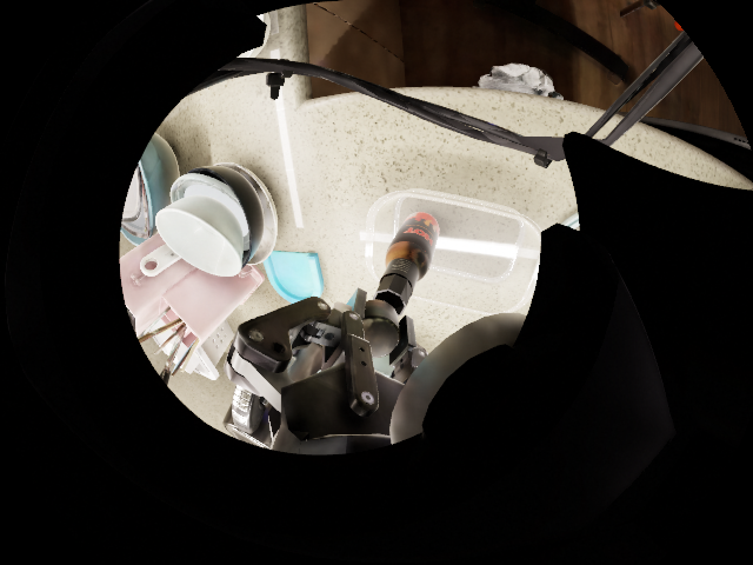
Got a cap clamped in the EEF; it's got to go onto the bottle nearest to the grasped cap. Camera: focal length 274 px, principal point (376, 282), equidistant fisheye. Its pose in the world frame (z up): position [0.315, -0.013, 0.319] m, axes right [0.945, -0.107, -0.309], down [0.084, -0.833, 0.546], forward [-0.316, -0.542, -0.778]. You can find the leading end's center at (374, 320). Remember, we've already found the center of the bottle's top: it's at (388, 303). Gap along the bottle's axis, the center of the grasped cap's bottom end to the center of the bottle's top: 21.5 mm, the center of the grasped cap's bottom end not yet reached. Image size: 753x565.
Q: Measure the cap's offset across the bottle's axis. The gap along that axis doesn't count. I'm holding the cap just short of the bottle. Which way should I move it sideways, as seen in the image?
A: Right.
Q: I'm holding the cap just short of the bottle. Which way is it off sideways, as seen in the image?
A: Left.
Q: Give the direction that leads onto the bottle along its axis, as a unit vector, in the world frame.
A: [0.00, 0.00, -1.00]
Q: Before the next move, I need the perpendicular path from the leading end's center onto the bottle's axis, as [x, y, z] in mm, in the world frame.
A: [4.4, -1.0, 0.0]
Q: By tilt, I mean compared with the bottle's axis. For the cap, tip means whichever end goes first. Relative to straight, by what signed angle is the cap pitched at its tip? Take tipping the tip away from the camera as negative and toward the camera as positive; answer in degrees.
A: -18°
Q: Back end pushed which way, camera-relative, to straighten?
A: Away from the camera.
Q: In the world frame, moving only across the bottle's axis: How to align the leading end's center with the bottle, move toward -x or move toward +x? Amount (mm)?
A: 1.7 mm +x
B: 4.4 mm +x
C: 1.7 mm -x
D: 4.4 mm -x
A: B
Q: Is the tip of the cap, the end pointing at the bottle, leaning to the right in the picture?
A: No
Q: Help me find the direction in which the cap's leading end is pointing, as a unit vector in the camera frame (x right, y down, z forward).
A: [0.00, -0.38, 0.93]
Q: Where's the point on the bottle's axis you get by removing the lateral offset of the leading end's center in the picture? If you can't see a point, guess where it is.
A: (380, 321)
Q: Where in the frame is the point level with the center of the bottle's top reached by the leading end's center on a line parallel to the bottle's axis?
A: (383, 302)
